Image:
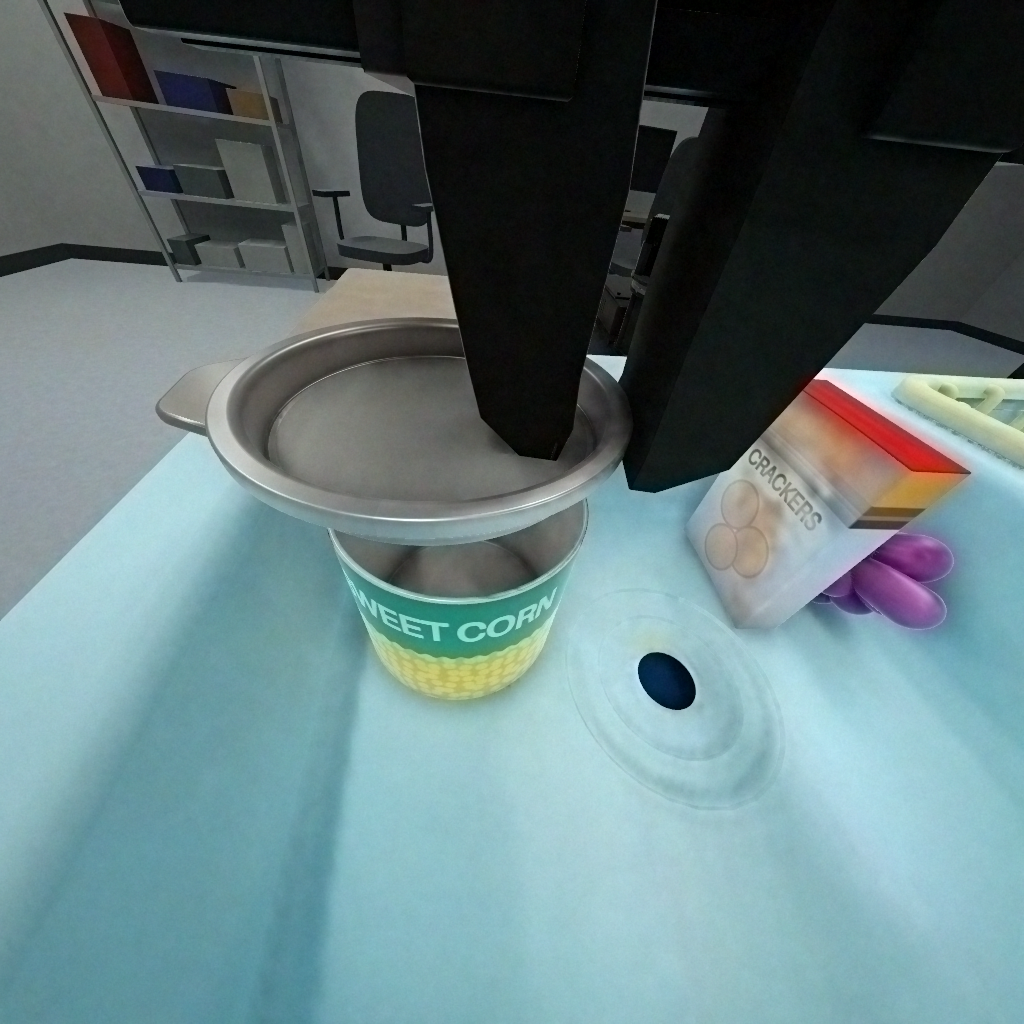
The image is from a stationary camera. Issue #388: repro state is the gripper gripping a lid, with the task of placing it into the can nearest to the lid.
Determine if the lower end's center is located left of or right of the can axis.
left

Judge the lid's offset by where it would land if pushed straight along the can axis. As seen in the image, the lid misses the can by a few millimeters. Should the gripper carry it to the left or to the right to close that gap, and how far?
To the right, 4 mm

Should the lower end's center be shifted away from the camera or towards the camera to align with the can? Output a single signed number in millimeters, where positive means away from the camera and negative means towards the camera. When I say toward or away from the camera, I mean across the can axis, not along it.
7
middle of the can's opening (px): (463, 490)
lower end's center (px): (442, 428)
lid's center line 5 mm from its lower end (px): (441, 402)
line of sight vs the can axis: 48°
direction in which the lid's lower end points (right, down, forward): [-0.09, 0.70, 0.71]

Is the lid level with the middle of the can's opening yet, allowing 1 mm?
no
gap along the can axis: 21 mm
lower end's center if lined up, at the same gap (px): (464, 409)
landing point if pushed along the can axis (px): (446, 512)
